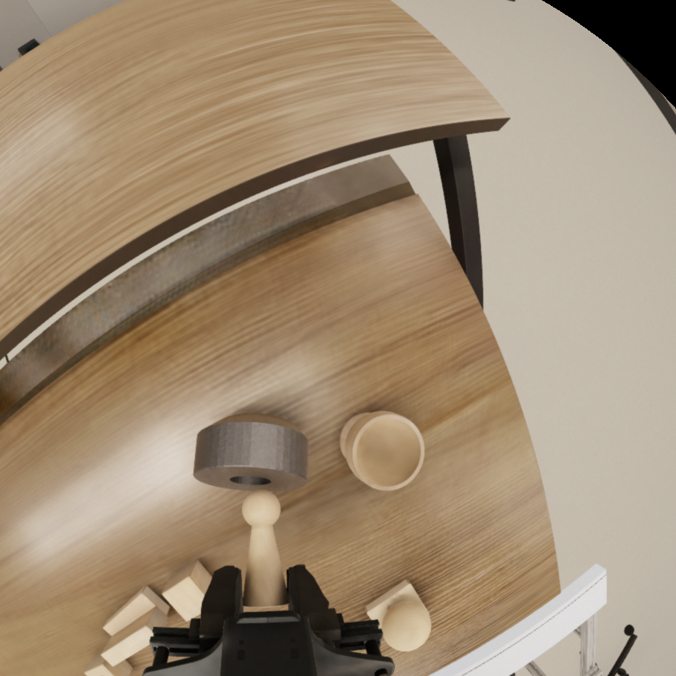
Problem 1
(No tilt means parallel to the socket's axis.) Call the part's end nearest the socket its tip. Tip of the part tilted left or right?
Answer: Left
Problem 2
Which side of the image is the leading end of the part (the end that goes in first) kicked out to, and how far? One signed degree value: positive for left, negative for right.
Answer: 5°
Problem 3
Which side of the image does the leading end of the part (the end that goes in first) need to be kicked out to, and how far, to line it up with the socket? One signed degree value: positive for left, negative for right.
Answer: -5°
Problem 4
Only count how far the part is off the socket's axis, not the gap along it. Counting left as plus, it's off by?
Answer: -5.7 mm
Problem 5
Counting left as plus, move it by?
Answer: 5.7 mm
